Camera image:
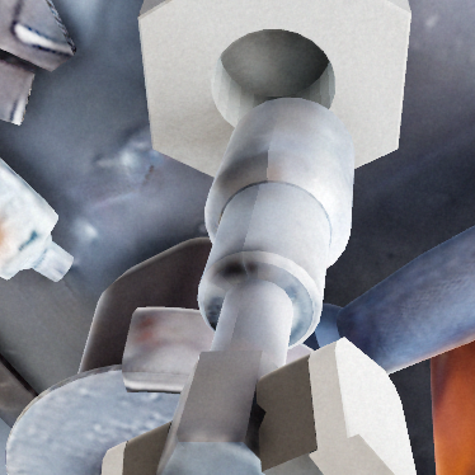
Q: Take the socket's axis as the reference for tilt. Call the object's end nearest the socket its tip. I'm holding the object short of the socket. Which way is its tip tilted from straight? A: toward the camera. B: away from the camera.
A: B
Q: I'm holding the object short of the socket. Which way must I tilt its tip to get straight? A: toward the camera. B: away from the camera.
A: A
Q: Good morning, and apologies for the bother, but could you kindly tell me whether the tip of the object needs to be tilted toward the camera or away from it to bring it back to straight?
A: Toward
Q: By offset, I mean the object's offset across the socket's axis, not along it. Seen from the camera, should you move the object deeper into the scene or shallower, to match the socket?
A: Shallower
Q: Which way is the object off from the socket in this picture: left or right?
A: right
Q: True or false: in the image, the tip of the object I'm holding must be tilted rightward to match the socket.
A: False
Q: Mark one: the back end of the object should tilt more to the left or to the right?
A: right
